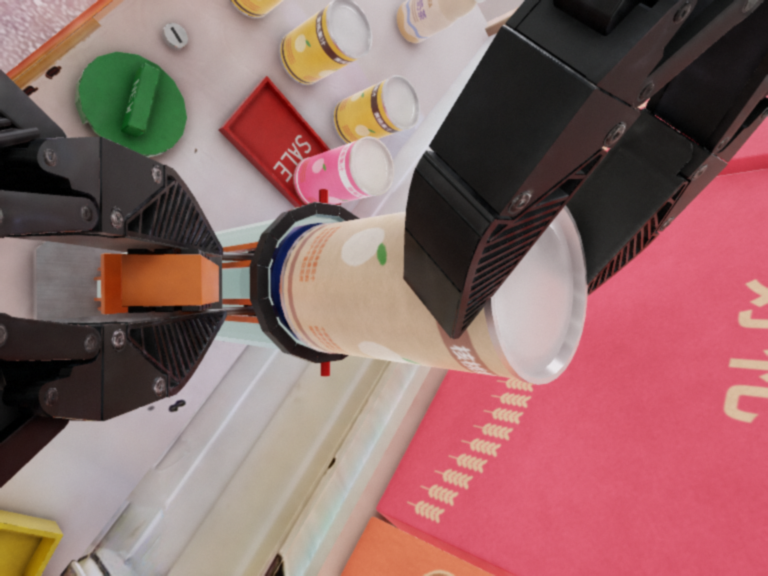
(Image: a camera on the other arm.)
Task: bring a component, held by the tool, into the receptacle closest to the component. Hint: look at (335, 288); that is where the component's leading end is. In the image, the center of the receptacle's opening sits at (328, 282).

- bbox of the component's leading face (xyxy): [280, 223, 382, 353]
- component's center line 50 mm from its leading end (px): (414, 287)
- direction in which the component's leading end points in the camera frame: [-0.70, 0.01, 0.72]
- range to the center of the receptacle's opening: 24.3 cm
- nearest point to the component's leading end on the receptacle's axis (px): (341, 282)
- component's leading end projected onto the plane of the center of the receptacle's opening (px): (323, 288)
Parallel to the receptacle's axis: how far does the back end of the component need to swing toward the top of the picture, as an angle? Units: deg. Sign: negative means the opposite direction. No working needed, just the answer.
0
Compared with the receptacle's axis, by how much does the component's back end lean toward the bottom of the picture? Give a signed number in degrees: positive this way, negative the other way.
0
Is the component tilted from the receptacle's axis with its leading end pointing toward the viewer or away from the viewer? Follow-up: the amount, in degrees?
toward, 1°
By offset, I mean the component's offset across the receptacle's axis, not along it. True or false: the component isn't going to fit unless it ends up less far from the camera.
False
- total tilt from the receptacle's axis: 1°
